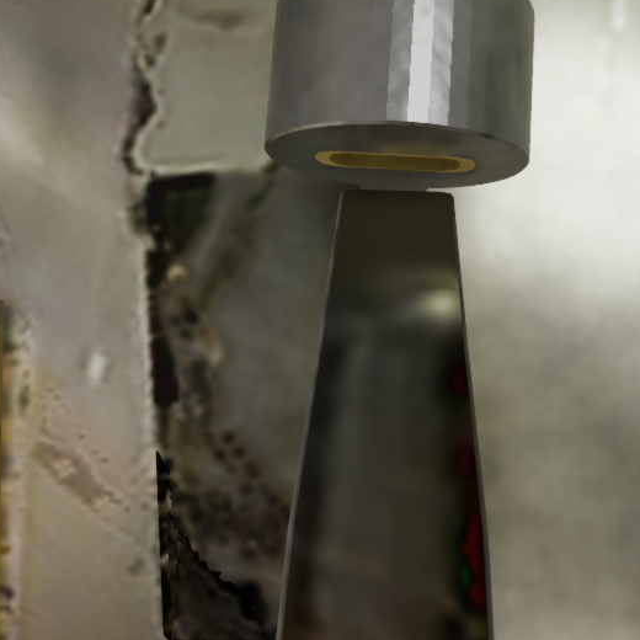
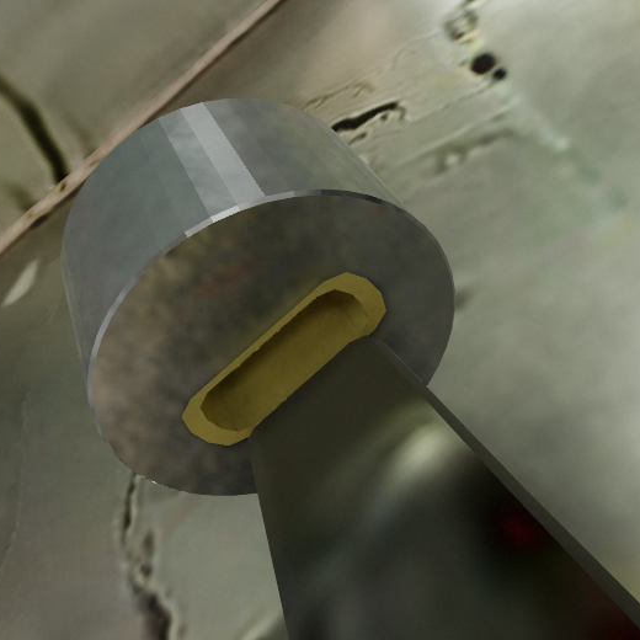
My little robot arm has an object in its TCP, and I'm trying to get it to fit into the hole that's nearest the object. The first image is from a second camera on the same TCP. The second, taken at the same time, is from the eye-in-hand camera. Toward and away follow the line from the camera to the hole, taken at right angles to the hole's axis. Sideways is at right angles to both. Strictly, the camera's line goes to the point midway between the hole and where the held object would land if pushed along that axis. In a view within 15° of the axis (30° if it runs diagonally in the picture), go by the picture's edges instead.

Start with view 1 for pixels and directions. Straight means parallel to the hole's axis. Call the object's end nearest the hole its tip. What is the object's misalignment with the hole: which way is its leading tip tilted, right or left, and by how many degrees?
Left, 2 degrees

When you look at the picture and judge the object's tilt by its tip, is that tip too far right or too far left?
The tip is too far left.

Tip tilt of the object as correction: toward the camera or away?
As correction, the tip should be tilted 9° toward the camera.

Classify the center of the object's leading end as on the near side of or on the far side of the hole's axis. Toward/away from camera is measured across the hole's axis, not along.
far side

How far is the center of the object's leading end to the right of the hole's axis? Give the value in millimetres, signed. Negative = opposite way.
+1
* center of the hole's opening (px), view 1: [394, 162]
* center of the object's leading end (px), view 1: [396, 197]
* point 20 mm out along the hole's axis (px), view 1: [389, 244]
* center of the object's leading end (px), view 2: [321, 402]
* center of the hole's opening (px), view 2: [284, 363]
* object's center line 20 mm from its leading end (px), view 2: [365, 487]
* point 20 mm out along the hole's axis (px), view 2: [331, 451]
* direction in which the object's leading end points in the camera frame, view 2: [-0.26, -0.45, 0.85]
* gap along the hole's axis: 8 mm
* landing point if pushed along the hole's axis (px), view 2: [303, 370]
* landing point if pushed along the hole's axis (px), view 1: [398, 166]

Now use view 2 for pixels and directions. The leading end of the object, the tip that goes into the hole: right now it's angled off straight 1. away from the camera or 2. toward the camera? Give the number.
1

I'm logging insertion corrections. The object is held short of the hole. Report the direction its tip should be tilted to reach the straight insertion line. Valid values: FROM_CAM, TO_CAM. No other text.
TO_CAM
